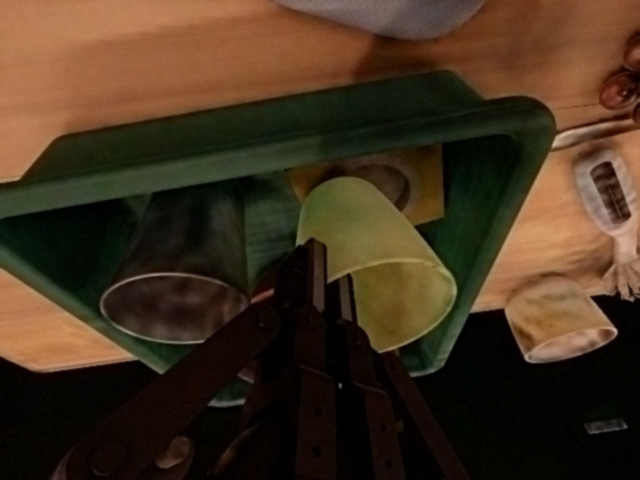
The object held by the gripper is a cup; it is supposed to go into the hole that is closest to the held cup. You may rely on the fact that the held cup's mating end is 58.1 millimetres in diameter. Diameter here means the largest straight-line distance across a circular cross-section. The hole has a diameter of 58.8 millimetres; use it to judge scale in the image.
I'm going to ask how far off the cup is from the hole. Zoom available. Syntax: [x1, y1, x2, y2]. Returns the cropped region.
[220, 120, 460, 360]
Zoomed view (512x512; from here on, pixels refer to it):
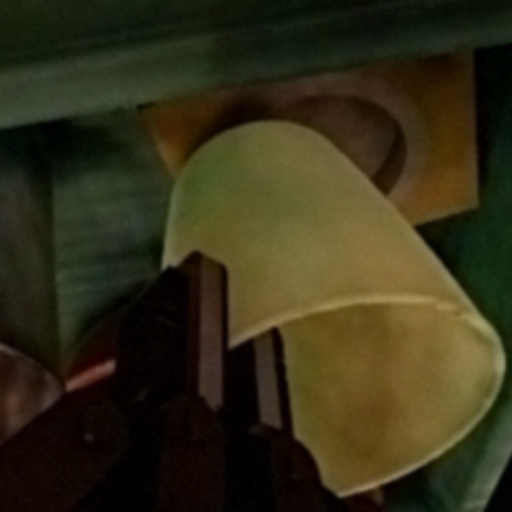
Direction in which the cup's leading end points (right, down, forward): [-0.16, -0.68, 0.71]
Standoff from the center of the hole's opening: 5 mm
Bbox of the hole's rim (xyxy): [219, 94, 406, 235]

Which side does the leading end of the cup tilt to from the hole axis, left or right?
Left

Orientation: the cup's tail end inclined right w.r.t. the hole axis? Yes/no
Yes
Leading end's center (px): [257, 191]
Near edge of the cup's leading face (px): [235, 123]
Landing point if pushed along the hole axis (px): [255, 181]
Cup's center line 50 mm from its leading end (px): [297, 312]

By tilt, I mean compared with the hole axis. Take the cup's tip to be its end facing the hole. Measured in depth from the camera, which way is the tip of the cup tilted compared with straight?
Away from the camera

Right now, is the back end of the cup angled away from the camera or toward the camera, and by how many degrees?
Toward the camera, 5 degrees
